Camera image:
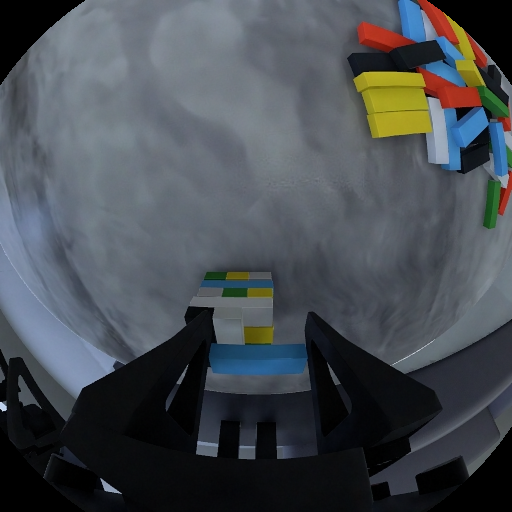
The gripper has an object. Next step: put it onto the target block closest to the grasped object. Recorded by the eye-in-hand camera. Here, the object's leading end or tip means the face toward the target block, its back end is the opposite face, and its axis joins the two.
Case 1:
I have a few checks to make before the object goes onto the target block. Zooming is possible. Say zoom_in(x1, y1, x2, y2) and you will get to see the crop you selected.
zoom_in(200, 260, 330, 390)
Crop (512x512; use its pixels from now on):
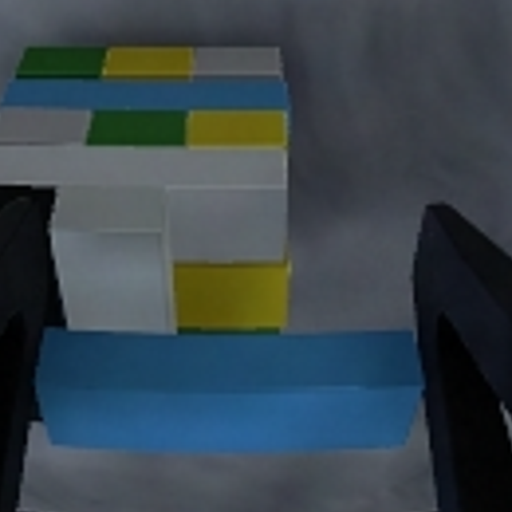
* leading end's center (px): [228, 366]
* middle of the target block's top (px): [231, 299]
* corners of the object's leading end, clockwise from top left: [44, 325], [413, 326], [396, 393], [58, 392]
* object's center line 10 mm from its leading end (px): [229, 423]
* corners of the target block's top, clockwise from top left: [170, 265], [291, 264], [288, 329], [176, 330]
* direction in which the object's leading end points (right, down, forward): [0.00, -0.45, 0.89]
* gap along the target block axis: 20.5 mm
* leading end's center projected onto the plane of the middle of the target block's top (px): [229, 266]
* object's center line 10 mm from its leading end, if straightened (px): [228, 423]
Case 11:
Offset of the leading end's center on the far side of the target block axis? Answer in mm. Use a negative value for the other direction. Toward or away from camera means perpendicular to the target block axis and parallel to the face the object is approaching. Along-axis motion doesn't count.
-8.1
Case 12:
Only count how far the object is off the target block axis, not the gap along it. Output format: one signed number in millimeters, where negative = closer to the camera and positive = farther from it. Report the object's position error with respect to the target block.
-8.1
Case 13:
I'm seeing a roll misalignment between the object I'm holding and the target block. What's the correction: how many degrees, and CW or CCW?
2° CCW
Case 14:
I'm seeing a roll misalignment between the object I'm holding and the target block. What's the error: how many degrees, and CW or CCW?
2° CW
